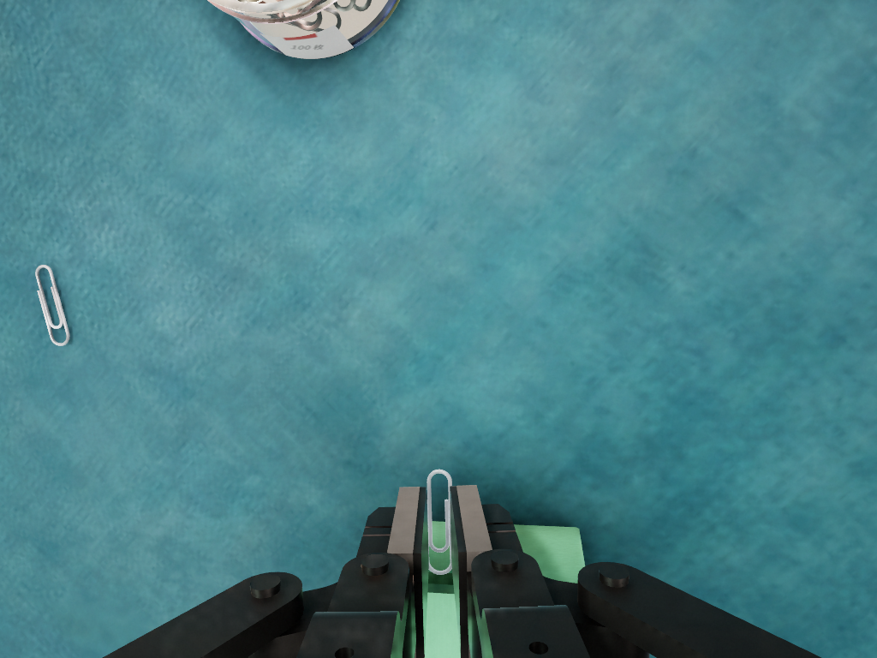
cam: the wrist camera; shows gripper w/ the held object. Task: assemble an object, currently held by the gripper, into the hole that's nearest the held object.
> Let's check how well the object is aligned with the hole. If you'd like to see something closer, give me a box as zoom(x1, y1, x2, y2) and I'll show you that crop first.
zoom(340, 450, 520, 630)
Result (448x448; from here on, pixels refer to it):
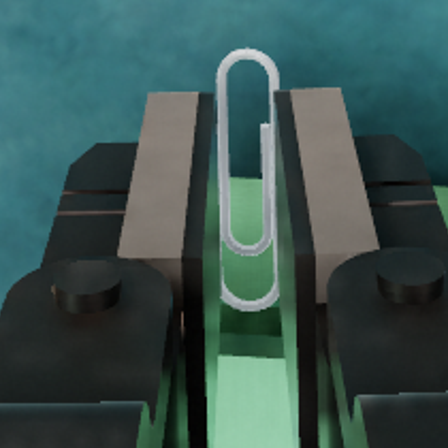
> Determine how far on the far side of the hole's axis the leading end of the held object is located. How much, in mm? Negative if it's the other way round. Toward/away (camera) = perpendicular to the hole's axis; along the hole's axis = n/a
0.2
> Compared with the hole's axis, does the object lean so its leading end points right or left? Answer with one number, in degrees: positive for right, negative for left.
0
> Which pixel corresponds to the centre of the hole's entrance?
[251, 319]
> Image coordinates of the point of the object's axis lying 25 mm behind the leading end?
[243, 77]
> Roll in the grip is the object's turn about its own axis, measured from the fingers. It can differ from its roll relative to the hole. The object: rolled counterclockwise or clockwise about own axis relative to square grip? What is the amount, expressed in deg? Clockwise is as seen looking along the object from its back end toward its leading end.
Clockwise, 8°
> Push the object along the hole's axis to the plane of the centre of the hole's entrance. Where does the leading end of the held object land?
[249, 318]
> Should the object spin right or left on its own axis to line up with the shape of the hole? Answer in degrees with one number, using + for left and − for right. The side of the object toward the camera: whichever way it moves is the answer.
2
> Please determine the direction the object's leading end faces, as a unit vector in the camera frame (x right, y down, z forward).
[0.03, 0.99, 0.11]
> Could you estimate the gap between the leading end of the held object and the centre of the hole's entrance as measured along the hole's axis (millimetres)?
0.9 mm
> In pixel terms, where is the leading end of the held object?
[249, 310]
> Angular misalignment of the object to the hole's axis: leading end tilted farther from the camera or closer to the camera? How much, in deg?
Farther, 1°
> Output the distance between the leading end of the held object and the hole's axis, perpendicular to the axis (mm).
0.3 mm
